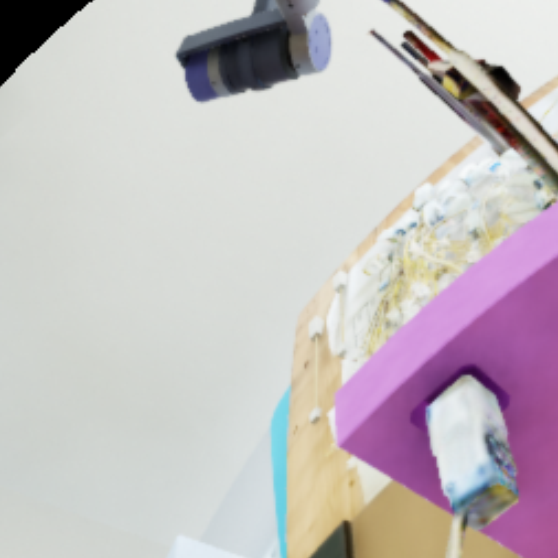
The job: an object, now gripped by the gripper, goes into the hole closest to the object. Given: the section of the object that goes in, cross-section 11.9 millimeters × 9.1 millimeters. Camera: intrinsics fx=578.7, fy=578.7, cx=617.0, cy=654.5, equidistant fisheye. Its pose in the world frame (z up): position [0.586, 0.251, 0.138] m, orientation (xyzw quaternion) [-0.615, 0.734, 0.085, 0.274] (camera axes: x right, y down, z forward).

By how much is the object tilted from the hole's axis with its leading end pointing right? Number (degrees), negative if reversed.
0.9
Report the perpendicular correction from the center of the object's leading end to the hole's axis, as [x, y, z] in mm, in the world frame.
[-1.0, 2.9, -4.8]
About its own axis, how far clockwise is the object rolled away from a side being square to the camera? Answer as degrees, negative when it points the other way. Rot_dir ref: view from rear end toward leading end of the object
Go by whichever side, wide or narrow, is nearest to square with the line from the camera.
-29.8
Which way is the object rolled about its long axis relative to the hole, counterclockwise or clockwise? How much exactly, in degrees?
Counterclockwise, 1.5 deg
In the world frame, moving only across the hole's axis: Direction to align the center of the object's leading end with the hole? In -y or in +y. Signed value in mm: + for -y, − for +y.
-2.9
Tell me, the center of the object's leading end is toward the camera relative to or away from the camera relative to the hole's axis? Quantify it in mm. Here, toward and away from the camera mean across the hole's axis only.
Toward, 5.7 mm
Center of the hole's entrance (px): (460, 408)
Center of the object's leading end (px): (459, 402)
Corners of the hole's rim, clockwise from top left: (404, 418), (469, 359), (515, 400), (452, 452)
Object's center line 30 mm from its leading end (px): (491, 506)
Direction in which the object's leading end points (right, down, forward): [-0.34, -0.82, 0.45]
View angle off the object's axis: 34.3 deg
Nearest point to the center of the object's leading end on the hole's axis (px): (465, 424)
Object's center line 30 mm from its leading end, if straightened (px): (495, 508)
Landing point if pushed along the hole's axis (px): (454, 386)
